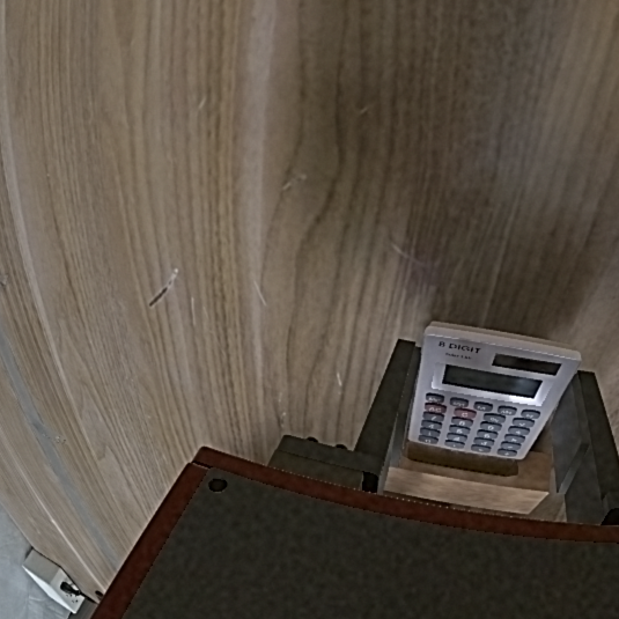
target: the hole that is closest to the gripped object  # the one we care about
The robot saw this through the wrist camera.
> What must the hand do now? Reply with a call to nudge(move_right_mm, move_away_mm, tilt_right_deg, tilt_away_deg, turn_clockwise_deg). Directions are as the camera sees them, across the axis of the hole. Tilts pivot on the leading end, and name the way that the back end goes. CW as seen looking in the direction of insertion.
nudge(-0.1, -4.2, -1, -4, 1)
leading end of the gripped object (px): (465, 446)
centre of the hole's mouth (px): (460, 459)
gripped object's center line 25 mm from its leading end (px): (475, 422)
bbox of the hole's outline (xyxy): [402, 440, 518, 476]
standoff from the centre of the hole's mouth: 8 mm
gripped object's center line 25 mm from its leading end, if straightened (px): (473, 426)
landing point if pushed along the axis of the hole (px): (463, 452)
